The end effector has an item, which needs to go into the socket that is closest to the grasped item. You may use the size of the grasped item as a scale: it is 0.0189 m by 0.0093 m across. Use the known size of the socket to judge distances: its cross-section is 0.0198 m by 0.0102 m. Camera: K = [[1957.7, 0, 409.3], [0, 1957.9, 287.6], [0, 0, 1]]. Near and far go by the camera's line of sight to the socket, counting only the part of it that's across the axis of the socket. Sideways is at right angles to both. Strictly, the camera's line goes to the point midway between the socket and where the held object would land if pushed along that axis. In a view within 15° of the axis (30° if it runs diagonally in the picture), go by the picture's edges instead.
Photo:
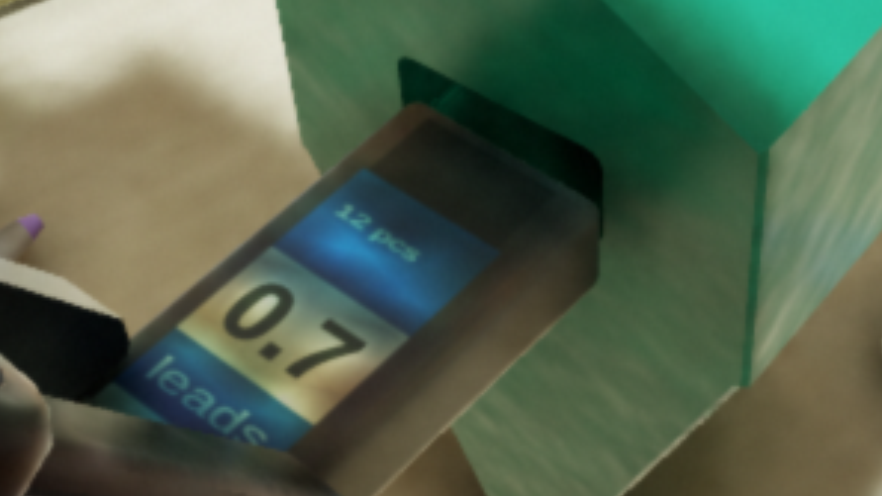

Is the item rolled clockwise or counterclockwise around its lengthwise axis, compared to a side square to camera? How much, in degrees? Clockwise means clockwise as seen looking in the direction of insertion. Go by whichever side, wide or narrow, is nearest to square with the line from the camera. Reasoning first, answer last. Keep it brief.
Across its leading end, its midline runs from (418, 130) to (607, 242)
Square to the camera, that would run from (427, 93) to (592, 276)
So it's rolled about 32° counterclockwise
Answer: Counterclockwise, 32°

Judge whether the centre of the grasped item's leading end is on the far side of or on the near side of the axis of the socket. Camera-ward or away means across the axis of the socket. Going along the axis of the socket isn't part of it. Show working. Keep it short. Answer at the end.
Leading end at (510, 185), socket at (499, 148)
Gap along the axis ≈ 2.5 mm
Pushed straight in, it lands at (530, 165)
Its miss has a component of 10.2 px to the near side
Scale that way ≈ 6.84 px/mm
Offset = 10.2 / 6.84 = 1.5 mm
Answer: Near side

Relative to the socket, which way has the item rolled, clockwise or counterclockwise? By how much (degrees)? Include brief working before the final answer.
Across its leading end, its midline runs from (418, 130) to (607, 242)
Matched to the socket, that would run from (418, 131) to (607, 242)
So it's rolled about 0°
Answer: 0°

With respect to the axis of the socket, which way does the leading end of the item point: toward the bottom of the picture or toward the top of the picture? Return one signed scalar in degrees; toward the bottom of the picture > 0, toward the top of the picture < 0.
3

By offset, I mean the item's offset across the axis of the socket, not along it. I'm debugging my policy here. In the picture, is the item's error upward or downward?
Downward

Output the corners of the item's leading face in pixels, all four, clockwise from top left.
(414, 88), (607, 200), (607, 282), (422, 171)

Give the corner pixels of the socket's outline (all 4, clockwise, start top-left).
(395, 50), (602, 156), (603, 247), (406, 141)

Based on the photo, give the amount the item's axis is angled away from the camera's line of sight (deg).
60°
